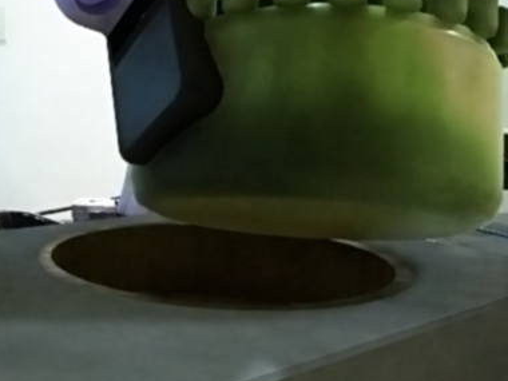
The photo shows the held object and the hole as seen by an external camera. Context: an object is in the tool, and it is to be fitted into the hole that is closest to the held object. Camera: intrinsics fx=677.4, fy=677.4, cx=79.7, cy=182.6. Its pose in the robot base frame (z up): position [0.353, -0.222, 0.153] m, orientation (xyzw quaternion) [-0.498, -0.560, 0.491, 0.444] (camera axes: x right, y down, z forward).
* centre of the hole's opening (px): [215, 254]
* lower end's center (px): [299, 222]
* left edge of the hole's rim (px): [57, 244]
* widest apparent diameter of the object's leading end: 356 px
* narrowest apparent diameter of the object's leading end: 43 px
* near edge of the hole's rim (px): [201, 302]
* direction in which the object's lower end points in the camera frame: [-0.10, 0.98, -0.15]
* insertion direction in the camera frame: [-0.01, 0.99, 0.12]
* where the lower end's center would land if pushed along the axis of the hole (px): [297, 264]
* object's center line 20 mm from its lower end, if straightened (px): [305, 109]

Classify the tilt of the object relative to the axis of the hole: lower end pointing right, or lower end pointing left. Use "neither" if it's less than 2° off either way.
neither

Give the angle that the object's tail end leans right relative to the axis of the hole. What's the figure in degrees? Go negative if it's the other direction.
1

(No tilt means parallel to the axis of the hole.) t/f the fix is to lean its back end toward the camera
true

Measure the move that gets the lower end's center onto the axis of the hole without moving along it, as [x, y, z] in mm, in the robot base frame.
[-5.7, -14.0, 0.0]

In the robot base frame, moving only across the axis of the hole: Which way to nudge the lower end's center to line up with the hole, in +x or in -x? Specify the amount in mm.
5.7 mm -x

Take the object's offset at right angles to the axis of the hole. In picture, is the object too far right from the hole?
Yes

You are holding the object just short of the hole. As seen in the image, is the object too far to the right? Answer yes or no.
Yes

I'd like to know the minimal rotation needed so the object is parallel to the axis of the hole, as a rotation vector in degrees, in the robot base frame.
[4, 16, 0]
